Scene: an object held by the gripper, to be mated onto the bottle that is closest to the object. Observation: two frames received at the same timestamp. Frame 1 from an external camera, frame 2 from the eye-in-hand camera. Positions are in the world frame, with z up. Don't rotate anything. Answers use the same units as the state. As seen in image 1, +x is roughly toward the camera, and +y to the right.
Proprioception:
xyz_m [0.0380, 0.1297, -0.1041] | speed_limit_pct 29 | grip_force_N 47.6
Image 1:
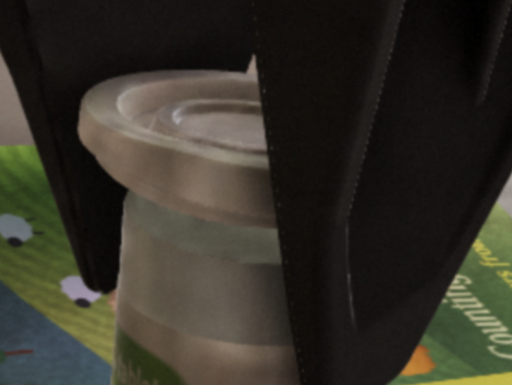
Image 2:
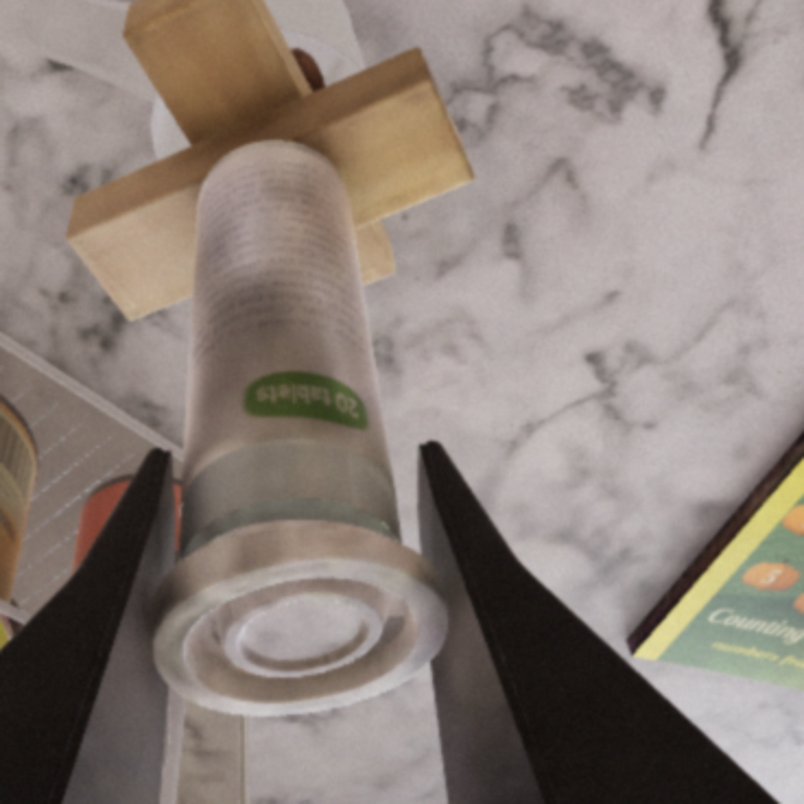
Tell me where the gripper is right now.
[0.0380, 0.1297, -0.1041]

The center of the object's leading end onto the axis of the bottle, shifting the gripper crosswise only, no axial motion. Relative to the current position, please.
[-0.0012, 0.0018, 0.0000]
